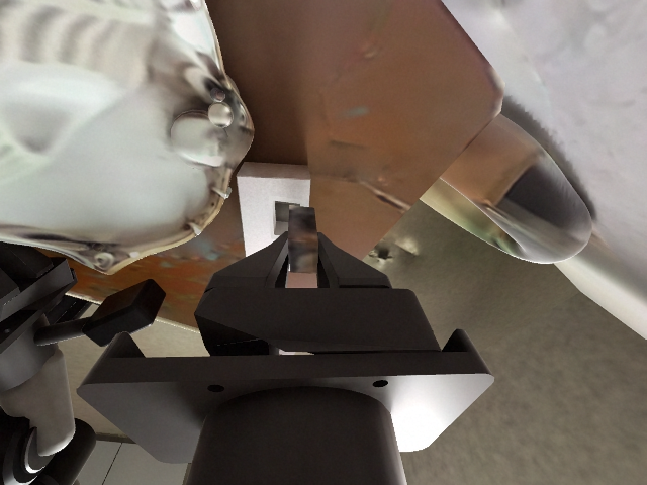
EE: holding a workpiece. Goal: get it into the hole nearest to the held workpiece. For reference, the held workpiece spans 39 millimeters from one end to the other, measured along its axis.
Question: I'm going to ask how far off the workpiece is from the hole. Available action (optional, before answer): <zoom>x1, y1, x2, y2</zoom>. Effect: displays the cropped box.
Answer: <zoom>220, 140, 340, 260</zoom>
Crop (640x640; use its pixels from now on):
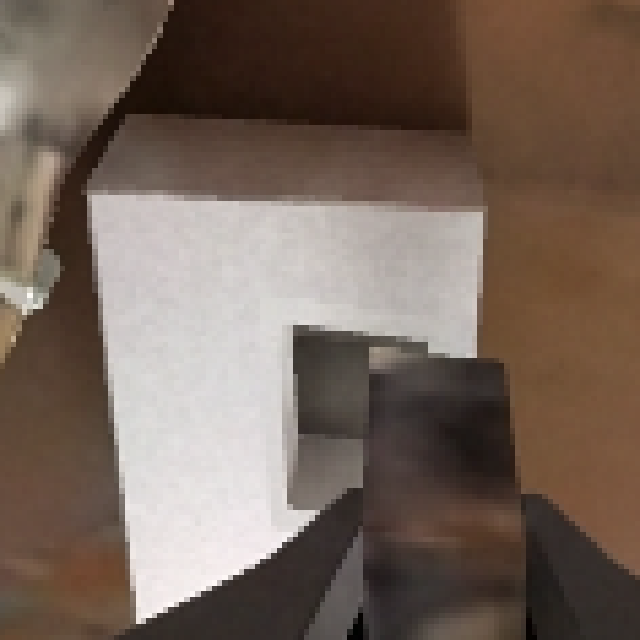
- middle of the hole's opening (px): (357, 428)
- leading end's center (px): (436, 445)
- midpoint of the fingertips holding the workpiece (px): (445, 534)
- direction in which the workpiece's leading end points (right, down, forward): [-0.11, -0.53, 0.84]
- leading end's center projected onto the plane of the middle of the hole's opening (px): (433, 398)
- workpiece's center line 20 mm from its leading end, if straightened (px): (442, 525)

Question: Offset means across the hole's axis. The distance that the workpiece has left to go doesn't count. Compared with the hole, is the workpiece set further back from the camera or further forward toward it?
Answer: Further forward
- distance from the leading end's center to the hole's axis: 12 mm
